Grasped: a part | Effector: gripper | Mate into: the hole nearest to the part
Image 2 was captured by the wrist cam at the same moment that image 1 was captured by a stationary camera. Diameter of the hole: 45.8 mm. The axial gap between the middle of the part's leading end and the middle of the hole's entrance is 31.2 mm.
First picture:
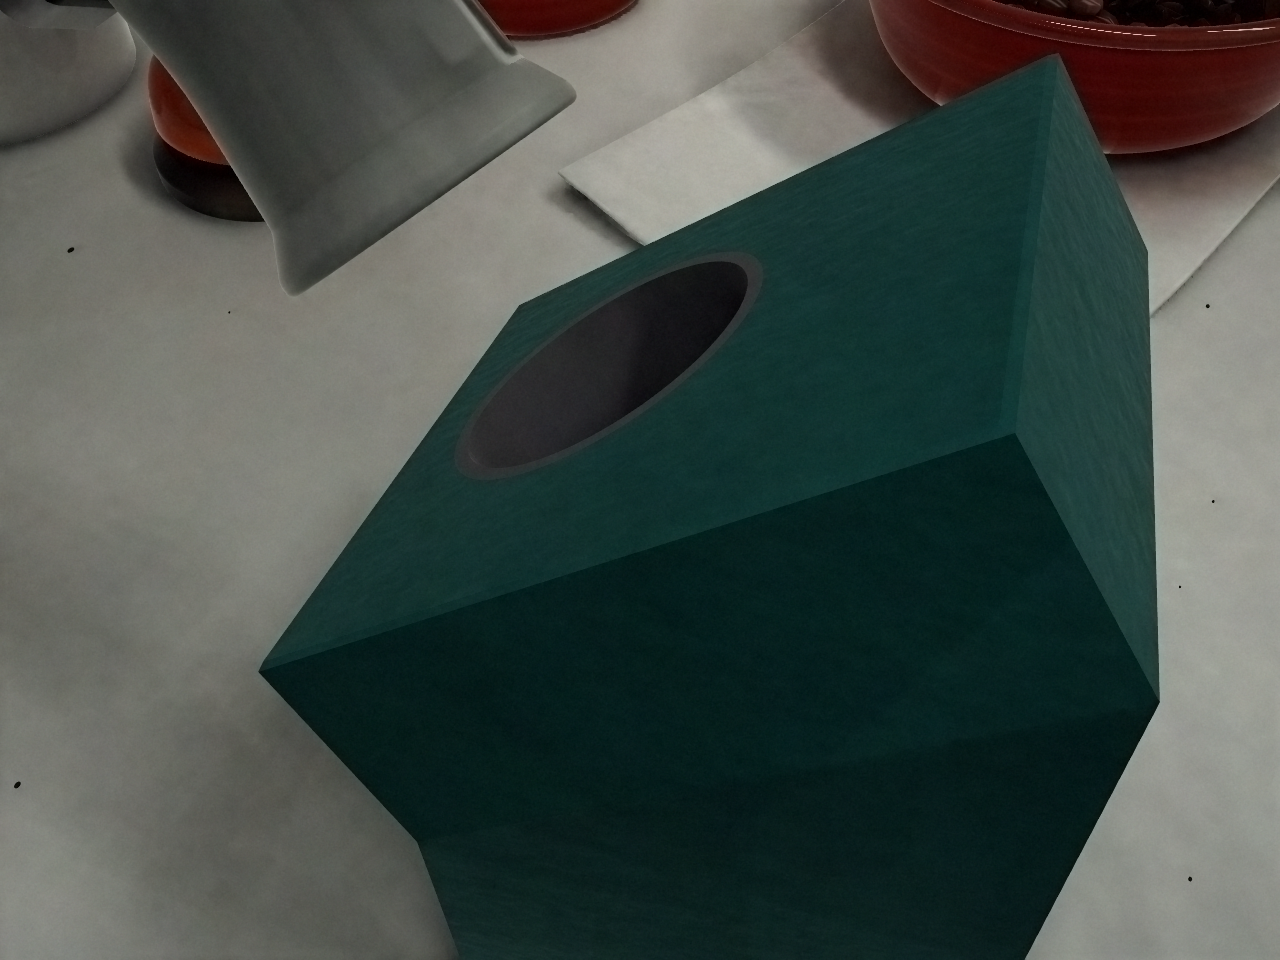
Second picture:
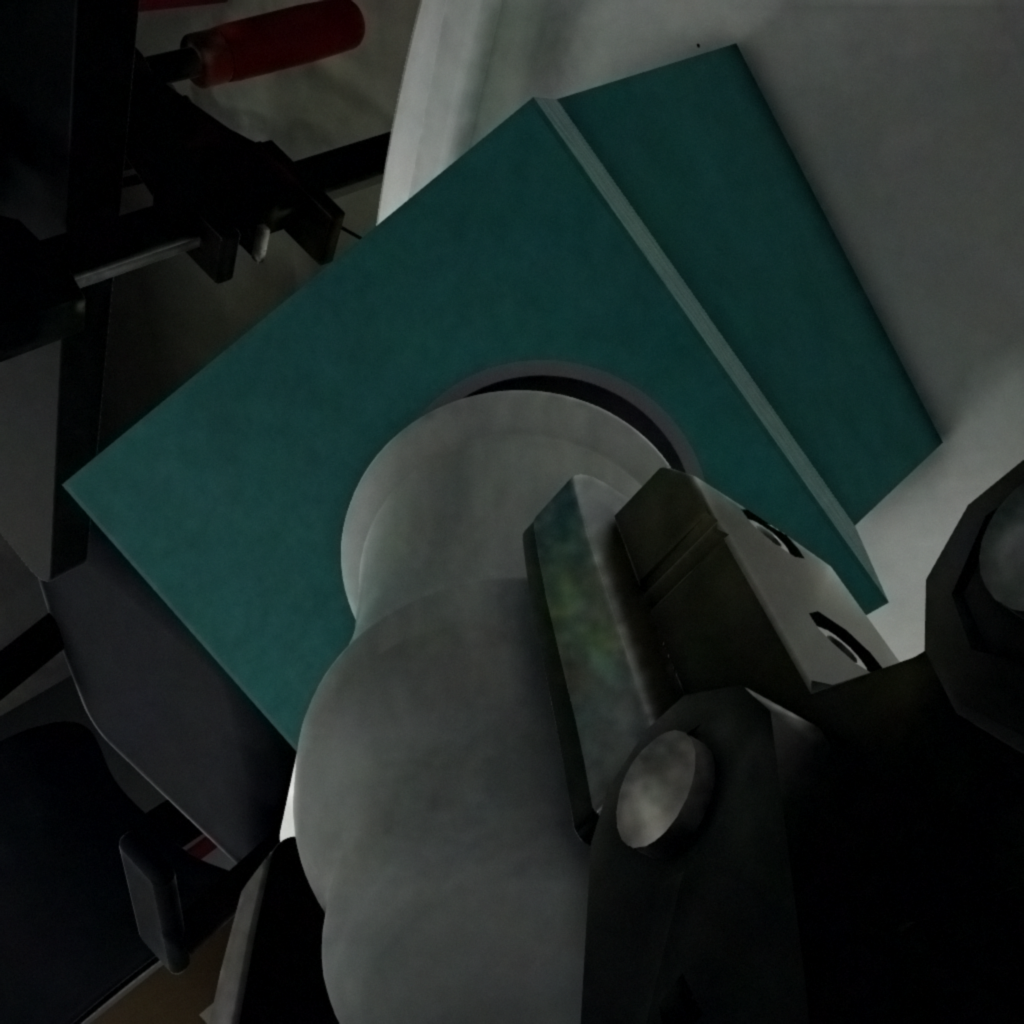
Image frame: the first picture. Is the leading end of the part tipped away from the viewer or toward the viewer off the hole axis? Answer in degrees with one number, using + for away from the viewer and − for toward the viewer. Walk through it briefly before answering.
If it were straight, the part would be seen about 82° from end-on
It's seen about 90° from end-on
Its tail end leans 90 - 82 = 8° away from the viewer, so its leading end points toward the viewer
So: -8

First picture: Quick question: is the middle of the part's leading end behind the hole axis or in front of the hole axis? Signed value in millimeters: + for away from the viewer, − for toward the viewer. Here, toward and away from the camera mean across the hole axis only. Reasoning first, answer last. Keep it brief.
The first picture: leading end at [435, 199], hole at [603, 360]
The second picture: leading end at [519, 557], hole at [545, 519]
Let g be the gap along the axis, d the offset away from the first picture's camera, and s the offset to the right in the first picture
s ≈ -6.2 mm
In the first picture it looks 29.0 mm out along the axis: 0.95 g + 0.31 d + 0.01 s = 29.0
In the second picture it looks -1.7 mm across the axis (right is positive): 1.0 d - 0.05 s = -1.7
Solving: g = 31.2 mm, d = -2.0 mm
So: -2.0
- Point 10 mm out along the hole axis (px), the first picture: [564, 302]
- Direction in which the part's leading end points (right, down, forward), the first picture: [0.55, 0.79, 0.27]
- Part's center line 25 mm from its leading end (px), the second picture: [520, 658]
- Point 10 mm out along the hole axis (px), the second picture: [538, 543]
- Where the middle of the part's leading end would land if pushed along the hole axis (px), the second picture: [545, 479]
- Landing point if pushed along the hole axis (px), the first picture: [569, 389]
